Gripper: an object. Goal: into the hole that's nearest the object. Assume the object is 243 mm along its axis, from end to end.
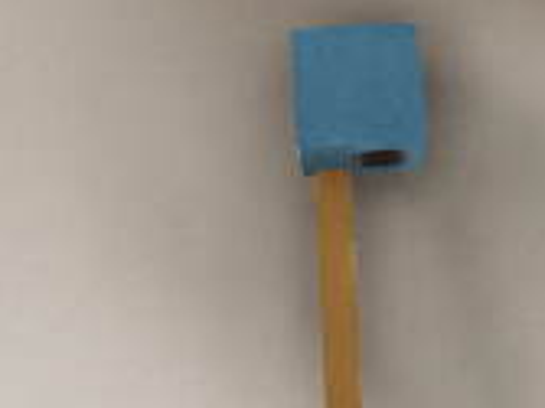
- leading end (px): (332, 171)
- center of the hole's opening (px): (379, 159)
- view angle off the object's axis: 76°
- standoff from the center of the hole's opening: 1 mm
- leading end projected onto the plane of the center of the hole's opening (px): (331, 166)
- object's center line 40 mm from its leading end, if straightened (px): (343, 378)
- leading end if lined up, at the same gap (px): (380, 164)
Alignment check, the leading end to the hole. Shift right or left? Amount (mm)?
right, 9 mm
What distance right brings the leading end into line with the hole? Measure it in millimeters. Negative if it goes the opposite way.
+9
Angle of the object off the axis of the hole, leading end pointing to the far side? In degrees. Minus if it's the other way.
-3
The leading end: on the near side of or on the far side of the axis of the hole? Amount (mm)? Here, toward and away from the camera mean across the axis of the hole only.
far side, 3 mm
